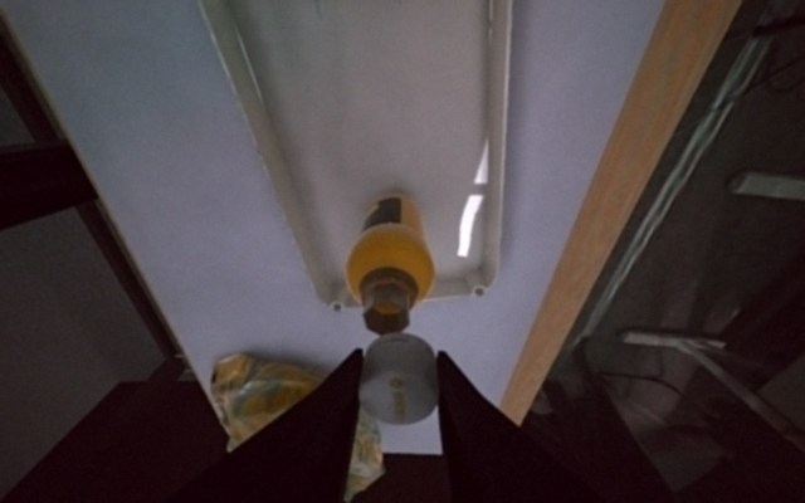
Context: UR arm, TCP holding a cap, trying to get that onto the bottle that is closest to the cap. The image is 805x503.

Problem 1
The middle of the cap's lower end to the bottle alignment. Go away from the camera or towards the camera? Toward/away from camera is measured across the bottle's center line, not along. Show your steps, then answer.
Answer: Leading end at [400, 360], bottle at [386, 320]
Gap along the axis ≈ 27.3 mm
Pushed straight on, it lands at [400, 315]
Its miss has a component of 5.5 px towards the camera
Scale that way ≈ 1.4 px/mm
Offset = 5.5 / 1.4 = 3.9 mm
=> away
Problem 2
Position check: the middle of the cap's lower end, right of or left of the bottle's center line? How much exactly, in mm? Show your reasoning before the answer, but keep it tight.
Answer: Leading end at [400, 360], bottle at [386, 320]
Gap along the axis ≈ 27.3 mm
Pushed straight on, it lands at [400, 315]
Its miss has a component of 13.9 px right
Scale that way ≈ 1.9 px/mm
Offset = 13.9 / 1.9 = 7.3 mm
=> 7.3 mm right
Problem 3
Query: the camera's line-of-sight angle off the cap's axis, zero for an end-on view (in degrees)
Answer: 47
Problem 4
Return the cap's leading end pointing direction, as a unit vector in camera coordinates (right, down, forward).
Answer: [0.02, -0.42, 0.91]
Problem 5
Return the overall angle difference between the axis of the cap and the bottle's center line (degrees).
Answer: 6
